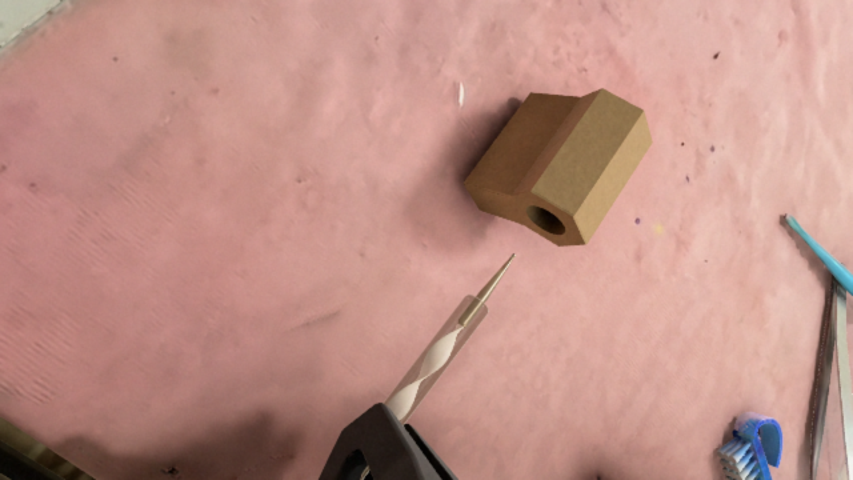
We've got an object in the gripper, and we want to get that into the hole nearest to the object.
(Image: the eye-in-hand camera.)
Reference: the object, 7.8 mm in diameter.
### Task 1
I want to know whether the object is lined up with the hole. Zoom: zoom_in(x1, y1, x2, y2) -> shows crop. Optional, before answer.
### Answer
zoom_in(410, 130, 640, 360)
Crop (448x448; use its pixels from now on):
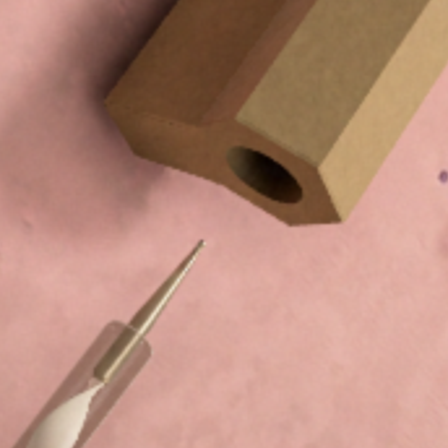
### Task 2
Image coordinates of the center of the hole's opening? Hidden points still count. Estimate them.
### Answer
(263, 175)
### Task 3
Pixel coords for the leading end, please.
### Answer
(204, 241)
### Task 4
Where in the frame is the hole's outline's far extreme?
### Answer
(253, 189)
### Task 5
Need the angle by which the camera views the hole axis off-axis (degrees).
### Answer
66.2 degrees
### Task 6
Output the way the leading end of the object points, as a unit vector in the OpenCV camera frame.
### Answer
[0.61, -0.77, 0.19]
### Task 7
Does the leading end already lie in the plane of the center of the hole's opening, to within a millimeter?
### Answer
No
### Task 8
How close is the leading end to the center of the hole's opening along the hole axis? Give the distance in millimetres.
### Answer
15.1 mm
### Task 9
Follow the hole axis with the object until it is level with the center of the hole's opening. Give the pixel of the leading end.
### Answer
(259, 159)
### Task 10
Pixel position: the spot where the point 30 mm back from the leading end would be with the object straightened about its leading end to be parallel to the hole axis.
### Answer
(85, 414)
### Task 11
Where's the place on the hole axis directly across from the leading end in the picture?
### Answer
(209, 255)
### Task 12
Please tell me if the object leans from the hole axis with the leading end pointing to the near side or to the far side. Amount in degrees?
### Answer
Near side, 5.0 degrees
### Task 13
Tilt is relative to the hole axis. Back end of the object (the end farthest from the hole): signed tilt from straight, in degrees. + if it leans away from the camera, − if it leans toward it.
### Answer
5.0°
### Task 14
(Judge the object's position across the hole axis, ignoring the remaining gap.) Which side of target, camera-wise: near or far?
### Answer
Near.
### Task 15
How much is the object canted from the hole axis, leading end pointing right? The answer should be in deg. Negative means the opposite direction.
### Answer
2.9
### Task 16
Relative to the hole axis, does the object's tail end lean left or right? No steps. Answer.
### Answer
Left
